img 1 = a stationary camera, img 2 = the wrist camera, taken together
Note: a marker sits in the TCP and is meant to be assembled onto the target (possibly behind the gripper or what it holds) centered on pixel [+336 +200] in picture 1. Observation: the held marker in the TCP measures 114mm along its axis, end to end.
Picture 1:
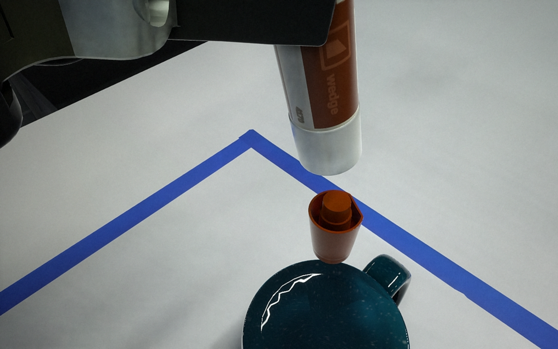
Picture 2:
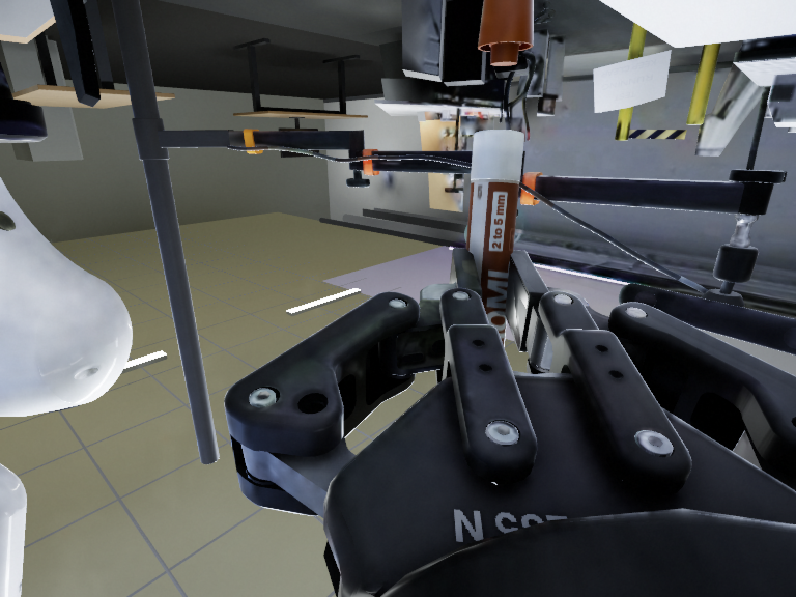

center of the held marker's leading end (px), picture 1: x=329, y=151
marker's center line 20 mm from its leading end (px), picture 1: x=321, y=95
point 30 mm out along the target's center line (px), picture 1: x=345, y=129
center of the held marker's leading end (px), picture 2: x=498, y=134
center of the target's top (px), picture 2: x=503, y=64
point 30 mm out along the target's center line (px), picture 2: x=497, y=154
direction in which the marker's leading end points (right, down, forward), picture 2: [0.05, -0.98, -0.18]
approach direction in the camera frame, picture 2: [0.00, -0.94, -0.34]
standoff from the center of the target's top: 23.0 mm
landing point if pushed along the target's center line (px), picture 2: x=503, y=62
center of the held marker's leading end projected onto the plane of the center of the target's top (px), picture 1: x=325, y=203

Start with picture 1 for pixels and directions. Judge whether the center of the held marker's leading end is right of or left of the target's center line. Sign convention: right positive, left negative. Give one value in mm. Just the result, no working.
-3.7

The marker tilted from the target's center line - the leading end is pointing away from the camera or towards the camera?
away

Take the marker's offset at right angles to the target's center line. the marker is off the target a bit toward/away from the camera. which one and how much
toward, 1.7 mm

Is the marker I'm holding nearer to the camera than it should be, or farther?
It's nearer than it should be.

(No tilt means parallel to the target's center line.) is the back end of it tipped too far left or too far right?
left

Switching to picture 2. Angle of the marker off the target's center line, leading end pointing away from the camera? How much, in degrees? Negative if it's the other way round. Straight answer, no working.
10

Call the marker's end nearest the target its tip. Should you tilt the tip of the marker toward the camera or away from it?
toward
